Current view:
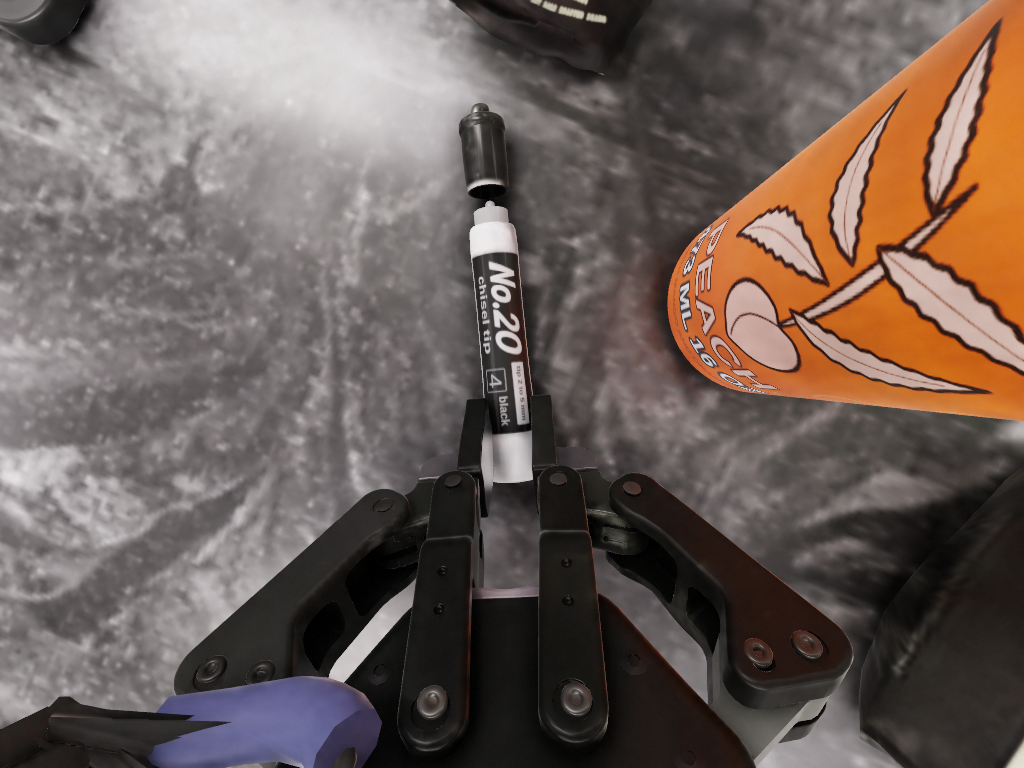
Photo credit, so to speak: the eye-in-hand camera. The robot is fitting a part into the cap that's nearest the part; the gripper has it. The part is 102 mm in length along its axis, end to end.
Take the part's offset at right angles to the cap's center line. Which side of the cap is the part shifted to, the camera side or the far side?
The camera side, 1.8 mm.

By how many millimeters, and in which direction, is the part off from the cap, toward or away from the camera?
1.8 mm toward the camera

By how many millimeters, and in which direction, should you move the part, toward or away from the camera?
1.8 mm away from the camera
